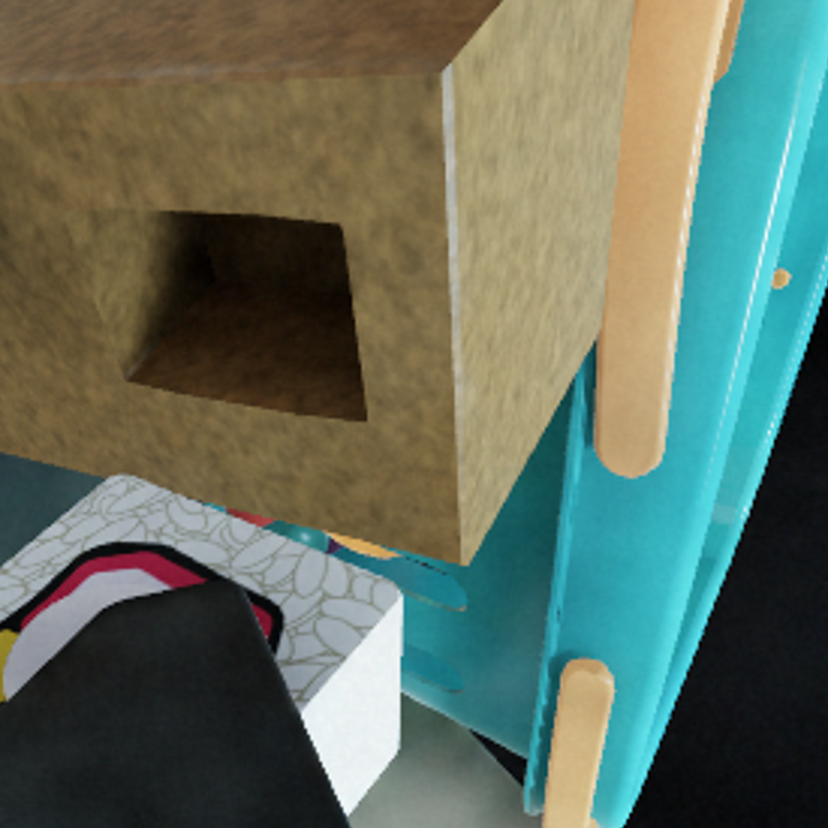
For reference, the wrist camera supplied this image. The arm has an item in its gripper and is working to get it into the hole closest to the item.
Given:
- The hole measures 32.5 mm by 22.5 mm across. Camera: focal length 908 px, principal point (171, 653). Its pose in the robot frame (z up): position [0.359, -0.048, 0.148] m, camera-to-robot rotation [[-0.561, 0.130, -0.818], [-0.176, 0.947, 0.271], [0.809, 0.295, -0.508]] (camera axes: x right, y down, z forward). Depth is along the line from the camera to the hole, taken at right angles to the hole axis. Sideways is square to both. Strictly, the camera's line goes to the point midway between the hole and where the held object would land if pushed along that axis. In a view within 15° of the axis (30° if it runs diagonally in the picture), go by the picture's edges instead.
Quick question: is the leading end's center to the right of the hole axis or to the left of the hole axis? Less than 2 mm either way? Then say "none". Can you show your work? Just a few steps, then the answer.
Leading end at (260, 604), hole at (214, 316)
Gap along the axis ≈ 25.1 mm
Pushed straight in, it lands at (378, 429)
Its miss has a component of 199.5 px to the right
Scale that way ≈ 9.66 px/mm
Offset = 199.5 / 9.66 = 20.7 mm
Answer: right
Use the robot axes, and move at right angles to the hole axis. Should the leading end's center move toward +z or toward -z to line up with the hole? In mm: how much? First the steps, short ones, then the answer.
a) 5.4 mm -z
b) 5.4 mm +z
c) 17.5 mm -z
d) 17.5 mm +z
Move to the right ≈ -20.7 mm, along [-0.43, 0.45, 0.78]
Move further from the camera ≈ 2.1 mm, along [-0.54, 0.57, -0.63]
z: -20.7 × 0.78 + 2.1 × -0.63 = -17.5 mm
Answer: c
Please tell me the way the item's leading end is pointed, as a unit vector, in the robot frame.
[-0.79, -0.60, 0.11]
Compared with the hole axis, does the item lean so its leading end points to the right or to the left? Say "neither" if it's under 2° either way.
right
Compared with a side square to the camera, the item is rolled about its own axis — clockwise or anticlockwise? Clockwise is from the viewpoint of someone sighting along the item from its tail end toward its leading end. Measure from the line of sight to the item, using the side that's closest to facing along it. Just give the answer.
anticlockwise
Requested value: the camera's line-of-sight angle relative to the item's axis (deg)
59
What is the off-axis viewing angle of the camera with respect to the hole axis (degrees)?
48
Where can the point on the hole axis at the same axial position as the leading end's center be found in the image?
(77, 476)
